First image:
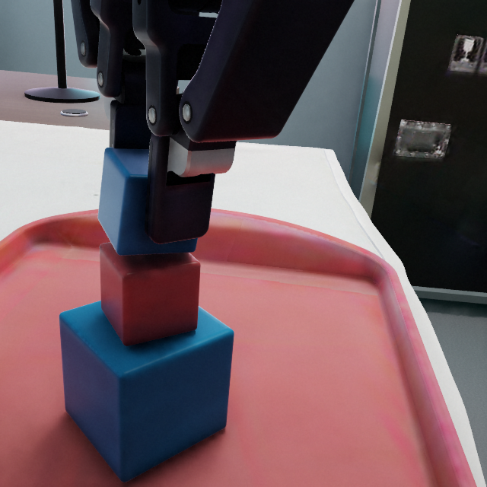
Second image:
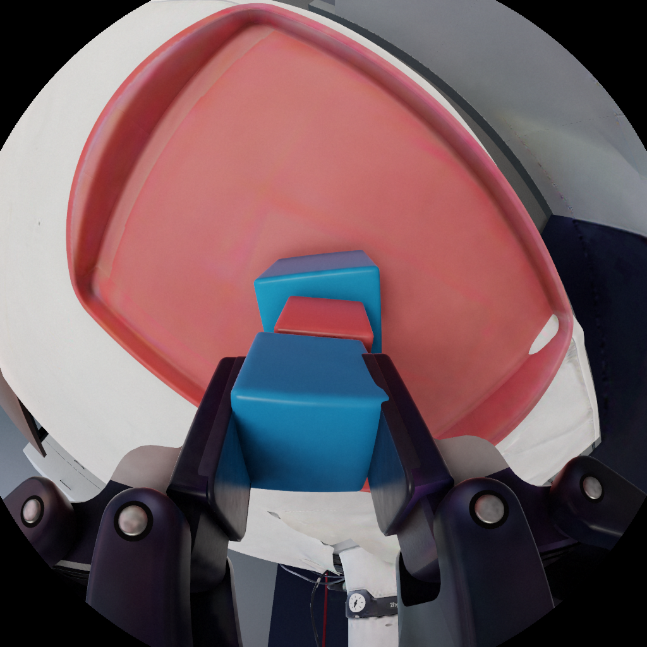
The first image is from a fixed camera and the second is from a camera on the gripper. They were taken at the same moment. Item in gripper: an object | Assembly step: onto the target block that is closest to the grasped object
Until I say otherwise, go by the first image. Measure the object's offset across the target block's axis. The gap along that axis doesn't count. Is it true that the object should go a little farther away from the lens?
No
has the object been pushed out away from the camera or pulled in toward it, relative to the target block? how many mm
pushed out away from the camera, 4.0 mm
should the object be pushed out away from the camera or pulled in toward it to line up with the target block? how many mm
pulled in toward the camera, 4.0 mm
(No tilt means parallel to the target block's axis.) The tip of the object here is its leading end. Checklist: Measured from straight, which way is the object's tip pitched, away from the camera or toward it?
The tip is pitched 3° away from the camera.
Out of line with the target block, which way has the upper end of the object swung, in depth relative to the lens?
Toward the lens
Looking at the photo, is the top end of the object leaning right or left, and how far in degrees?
Right, 7°
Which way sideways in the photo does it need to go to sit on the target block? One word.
right
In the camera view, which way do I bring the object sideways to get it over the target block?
To the right
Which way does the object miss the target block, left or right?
left
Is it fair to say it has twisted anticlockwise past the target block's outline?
No
